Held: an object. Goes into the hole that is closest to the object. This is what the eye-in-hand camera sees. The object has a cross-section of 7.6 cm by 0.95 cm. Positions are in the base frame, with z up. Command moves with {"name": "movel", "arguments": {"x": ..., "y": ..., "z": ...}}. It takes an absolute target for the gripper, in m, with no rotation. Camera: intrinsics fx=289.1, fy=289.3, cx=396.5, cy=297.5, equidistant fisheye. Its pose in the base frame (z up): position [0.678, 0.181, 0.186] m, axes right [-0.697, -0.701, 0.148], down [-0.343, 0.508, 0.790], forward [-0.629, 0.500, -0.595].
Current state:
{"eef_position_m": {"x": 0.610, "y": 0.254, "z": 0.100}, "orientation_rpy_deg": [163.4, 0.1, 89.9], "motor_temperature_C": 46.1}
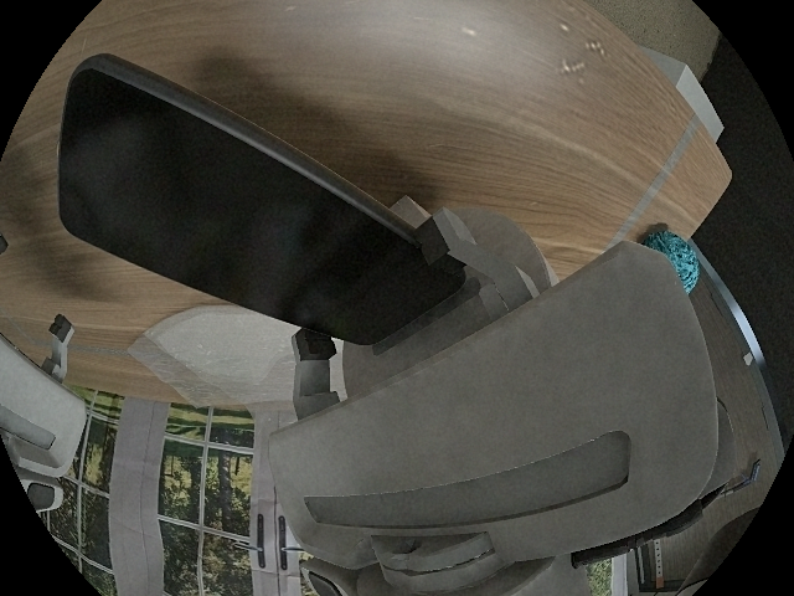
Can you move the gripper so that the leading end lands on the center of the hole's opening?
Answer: {"name": "movel", "arguments": {"x": 0.607, "y": 0.254, "z": 0.103}}
